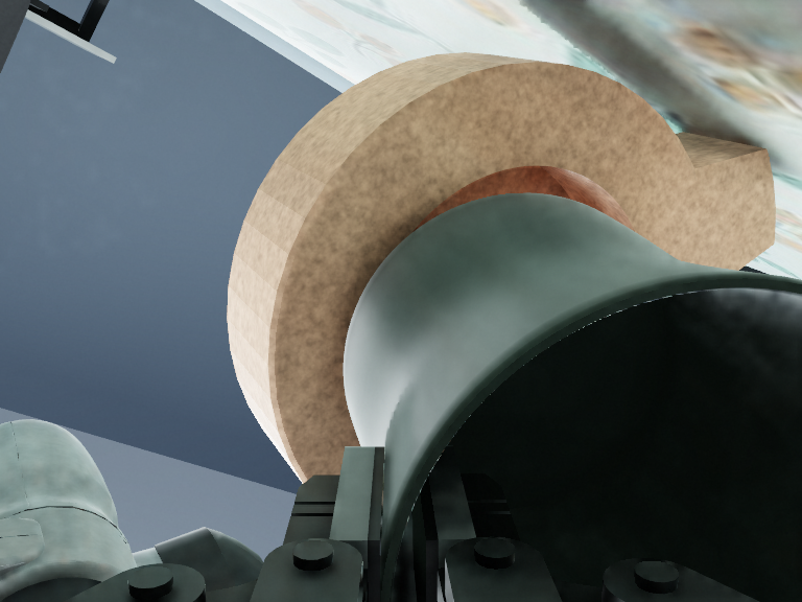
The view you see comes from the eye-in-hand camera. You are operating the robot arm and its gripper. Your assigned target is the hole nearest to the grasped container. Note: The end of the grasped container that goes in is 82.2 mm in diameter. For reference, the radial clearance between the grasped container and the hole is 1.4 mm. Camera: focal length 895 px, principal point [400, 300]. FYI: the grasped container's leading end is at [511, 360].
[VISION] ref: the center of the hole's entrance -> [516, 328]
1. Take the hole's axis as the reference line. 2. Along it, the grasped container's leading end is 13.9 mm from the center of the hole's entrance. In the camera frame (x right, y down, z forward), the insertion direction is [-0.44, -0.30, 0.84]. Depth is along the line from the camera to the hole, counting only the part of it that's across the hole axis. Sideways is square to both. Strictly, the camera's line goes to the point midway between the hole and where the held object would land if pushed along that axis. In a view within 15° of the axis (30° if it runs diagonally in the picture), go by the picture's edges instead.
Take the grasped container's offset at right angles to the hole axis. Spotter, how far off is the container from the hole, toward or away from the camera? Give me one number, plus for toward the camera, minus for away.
+7.5 mm
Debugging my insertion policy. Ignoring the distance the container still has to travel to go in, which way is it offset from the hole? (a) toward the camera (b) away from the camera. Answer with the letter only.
a
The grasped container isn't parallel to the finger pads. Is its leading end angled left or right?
Left
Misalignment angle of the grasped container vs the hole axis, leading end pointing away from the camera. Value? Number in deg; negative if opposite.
+17
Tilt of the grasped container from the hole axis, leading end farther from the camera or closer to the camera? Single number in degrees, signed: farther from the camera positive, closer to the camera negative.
+17
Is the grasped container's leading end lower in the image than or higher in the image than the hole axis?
Lower
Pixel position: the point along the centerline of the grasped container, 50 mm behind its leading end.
[583, 448]
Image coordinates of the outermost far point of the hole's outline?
[614, 391]
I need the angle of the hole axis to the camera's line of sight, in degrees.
40°
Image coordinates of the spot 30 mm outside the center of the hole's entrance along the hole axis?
[588, 371]
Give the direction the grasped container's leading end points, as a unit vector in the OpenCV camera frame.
[-0.15, -0.27, 0.95]
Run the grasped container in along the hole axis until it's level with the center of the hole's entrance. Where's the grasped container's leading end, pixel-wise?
[482, 340]
